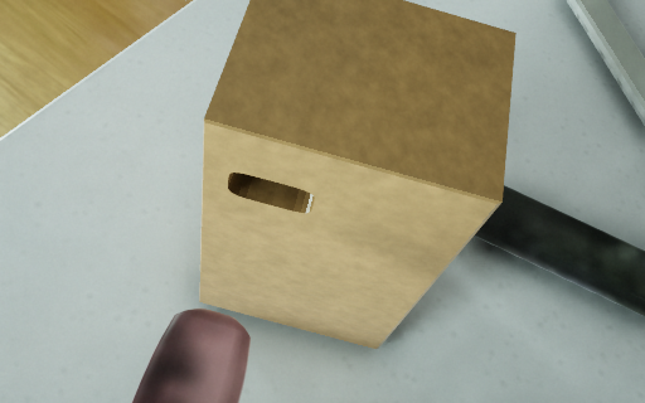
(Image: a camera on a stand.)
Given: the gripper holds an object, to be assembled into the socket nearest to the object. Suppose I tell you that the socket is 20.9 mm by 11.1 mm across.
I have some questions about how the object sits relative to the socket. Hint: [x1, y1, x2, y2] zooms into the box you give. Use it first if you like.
[70, 10, 450, 390]
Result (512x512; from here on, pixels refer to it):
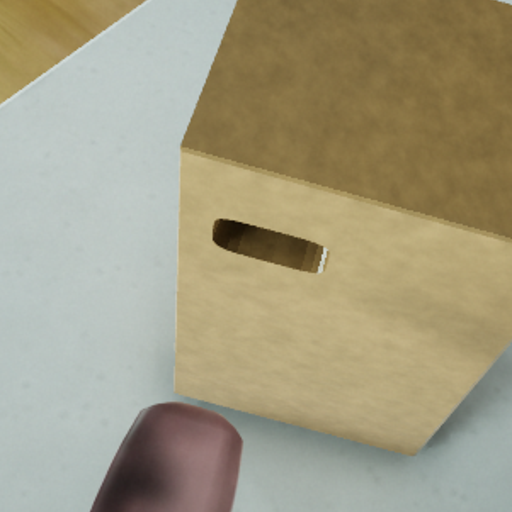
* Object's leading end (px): [196, 412]
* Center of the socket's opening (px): [270, 246]
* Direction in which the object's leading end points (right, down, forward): [0.21, -0.83, 0.52]

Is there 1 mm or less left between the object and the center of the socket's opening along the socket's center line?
No
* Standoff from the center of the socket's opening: 34 mm
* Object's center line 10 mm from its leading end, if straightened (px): [175, 476]
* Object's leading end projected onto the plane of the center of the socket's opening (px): [254, 226]

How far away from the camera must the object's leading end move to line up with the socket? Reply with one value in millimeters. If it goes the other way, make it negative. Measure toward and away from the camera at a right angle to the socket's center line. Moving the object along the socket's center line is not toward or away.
5

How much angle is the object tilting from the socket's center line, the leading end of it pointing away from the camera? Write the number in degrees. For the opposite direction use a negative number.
0

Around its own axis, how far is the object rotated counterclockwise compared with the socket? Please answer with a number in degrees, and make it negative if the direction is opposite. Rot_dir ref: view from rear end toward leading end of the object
1
